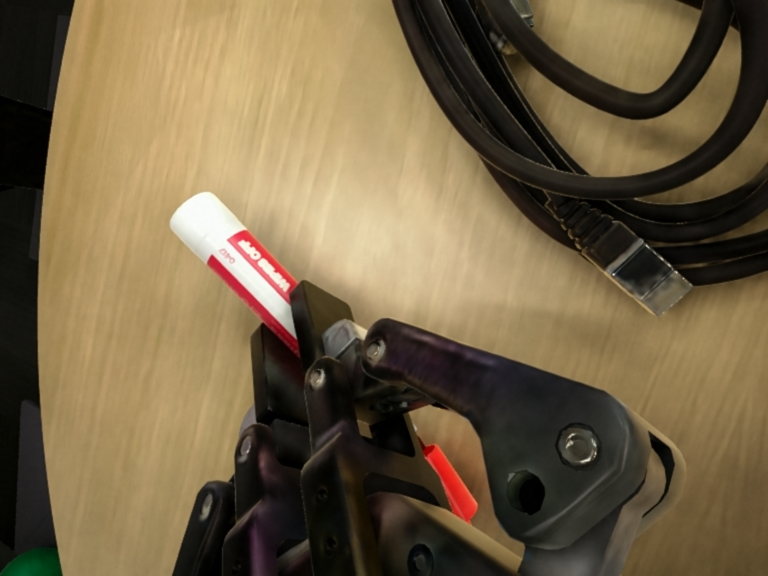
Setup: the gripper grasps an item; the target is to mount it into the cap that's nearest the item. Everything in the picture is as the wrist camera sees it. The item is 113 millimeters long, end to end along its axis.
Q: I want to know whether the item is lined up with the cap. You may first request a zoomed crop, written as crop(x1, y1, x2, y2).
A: crop(370, 400, 470, 500)
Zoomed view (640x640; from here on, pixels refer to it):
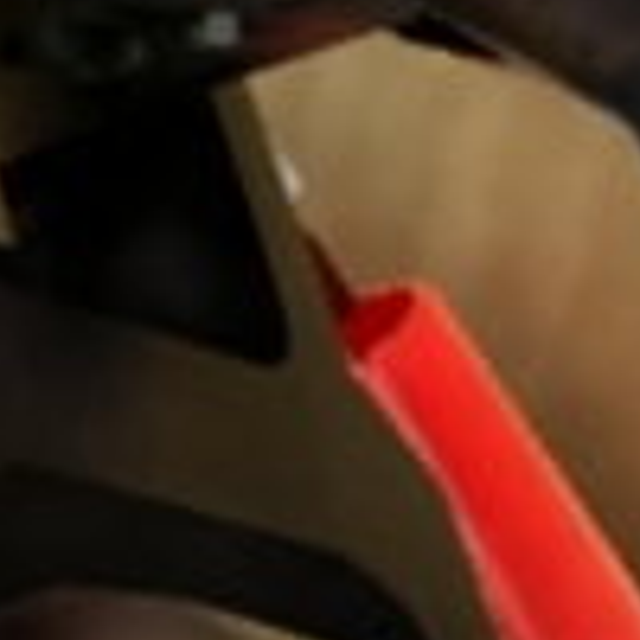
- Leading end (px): (341, 315)
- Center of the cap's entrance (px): (305, 364)
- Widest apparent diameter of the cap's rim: 266 px
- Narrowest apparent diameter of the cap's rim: 56 px
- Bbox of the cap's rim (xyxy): [192, 290, 418, 441]
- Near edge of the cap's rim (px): (319, 390)
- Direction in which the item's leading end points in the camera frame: [0.70, 0.72, 0.03]
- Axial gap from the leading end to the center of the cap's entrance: 0.8 mm
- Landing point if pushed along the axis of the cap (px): (349, 328)
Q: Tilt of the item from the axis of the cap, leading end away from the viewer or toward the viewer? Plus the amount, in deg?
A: Away, 8.1°
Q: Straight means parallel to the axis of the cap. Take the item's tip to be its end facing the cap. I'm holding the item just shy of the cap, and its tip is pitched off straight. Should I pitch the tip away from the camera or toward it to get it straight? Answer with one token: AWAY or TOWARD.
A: TOWARD
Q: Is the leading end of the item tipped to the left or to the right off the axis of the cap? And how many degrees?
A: Right, 13.8°
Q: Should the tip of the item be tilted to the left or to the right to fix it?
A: The tip should be tilted to the left.
